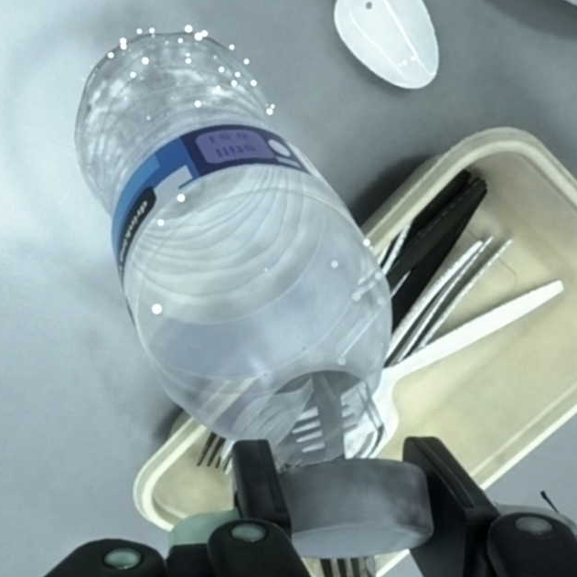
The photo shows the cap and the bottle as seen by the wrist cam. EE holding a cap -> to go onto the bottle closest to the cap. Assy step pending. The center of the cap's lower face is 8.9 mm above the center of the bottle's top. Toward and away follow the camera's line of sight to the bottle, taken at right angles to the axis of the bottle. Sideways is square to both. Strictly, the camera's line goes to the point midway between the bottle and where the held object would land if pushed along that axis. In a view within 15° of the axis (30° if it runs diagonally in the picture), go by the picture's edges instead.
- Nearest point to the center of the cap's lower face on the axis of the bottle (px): [346, 478]
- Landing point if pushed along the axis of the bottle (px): [328, 448]
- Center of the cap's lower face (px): [344, 479]
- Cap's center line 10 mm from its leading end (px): [350, 533]
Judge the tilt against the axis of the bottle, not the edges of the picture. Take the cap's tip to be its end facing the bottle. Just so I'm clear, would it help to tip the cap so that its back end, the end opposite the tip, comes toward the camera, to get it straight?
Yes
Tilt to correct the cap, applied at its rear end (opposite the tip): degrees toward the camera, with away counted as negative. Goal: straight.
25°
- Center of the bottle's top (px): [330, 447]
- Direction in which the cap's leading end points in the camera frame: [-0.03, -0.91, 0.42]
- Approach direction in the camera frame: [-0.20, -0.56, 0.80]
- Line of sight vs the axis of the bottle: 46°
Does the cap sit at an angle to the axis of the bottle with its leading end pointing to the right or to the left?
Right
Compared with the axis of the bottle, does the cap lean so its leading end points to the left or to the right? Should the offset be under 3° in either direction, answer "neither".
Right
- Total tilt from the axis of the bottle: 32°
